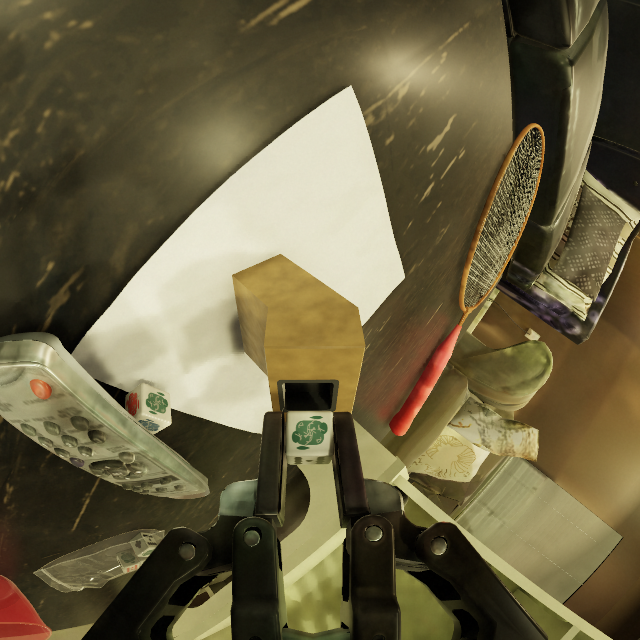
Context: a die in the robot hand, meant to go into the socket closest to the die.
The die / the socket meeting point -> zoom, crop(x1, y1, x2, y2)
crop(250, 320, 410, 480)
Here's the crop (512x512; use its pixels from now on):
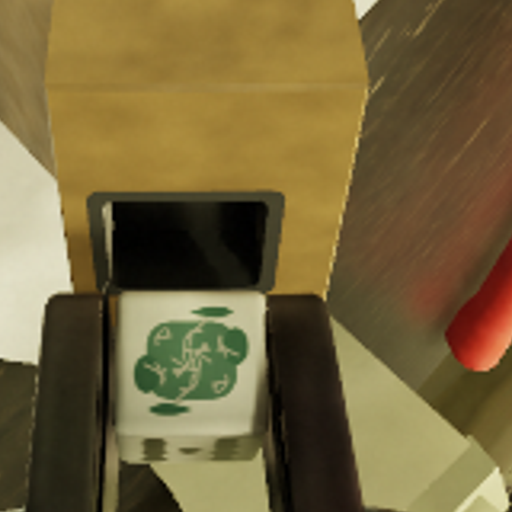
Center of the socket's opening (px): (185, 247)
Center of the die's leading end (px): (189, 312)
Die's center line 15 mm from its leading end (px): (191, 441)
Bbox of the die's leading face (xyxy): [116, 287, 267, 334]
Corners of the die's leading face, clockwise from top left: (116, 287), (267, 287), (253, 333), (119, 334)
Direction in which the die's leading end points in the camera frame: [-0.03, -0.81, 0.59]
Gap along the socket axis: 13.0 mm
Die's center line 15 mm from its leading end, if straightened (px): (192, 433)
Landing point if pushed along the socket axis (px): (187, 219)
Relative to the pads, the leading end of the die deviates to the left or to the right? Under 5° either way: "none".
none
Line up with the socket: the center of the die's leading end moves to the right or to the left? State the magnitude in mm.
Left, 0.3 mm
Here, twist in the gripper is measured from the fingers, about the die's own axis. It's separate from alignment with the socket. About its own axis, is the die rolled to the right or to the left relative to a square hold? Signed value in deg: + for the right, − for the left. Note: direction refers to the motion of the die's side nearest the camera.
+1
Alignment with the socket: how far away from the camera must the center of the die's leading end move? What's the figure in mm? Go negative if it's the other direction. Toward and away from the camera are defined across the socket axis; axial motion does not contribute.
+6.0
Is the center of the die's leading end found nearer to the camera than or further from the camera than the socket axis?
Nearer
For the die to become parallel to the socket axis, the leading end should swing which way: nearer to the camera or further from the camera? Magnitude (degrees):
Further, 11°
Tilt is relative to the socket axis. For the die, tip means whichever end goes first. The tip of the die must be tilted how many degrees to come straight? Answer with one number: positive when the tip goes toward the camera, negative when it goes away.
-11°
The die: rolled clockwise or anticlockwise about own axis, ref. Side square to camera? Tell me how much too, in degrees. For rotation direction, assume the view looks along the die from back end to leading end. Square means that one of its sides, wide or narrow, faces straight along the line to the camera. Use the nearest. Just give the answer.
Clockwise, 2°
